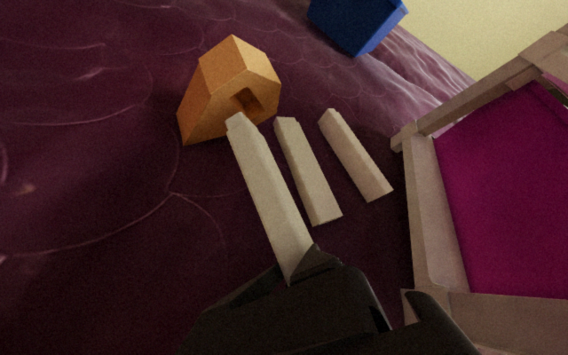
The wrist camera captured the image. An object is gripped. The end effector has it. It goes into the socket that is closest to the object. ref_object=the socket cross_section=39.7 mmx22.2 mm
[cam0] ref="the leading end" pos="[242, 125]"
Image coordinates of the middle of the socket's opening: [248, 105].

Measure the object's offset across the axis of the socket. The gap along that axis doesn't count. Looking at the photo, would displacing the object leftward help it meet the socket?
No

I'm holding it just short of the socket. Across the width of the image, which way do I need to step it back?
To the right.

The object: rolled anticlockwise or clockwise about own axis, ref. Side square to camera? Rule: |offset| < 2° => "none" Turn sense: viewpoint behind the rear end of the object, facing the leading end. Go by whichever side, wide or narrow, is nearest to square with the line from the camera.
anticlockwise

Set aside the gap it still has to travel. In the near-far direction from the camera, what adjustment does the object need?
Move it farther from the camera.

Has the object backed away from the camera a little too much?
No

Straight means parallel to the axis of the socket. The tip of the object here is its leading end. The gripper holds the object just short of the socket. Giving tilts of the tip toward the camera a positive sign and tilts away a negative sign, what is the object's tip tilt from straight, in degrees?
+4°

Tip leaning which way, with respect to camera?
Toward the camera.

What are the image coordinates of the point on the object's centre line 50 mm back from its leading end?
[263, 174]

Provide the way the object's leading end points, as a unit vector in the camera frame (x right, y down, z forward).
[-0.41, -0.87, 0.26]

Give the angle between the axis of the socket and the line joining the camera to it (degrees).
46°

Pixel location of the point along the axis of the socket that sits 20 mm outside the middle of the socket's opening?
[254, 120]

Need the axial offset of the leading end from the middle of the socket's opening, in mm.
29.8 mm

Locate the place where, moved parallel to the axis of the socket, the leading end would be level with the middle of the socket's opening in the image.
[233, 101]
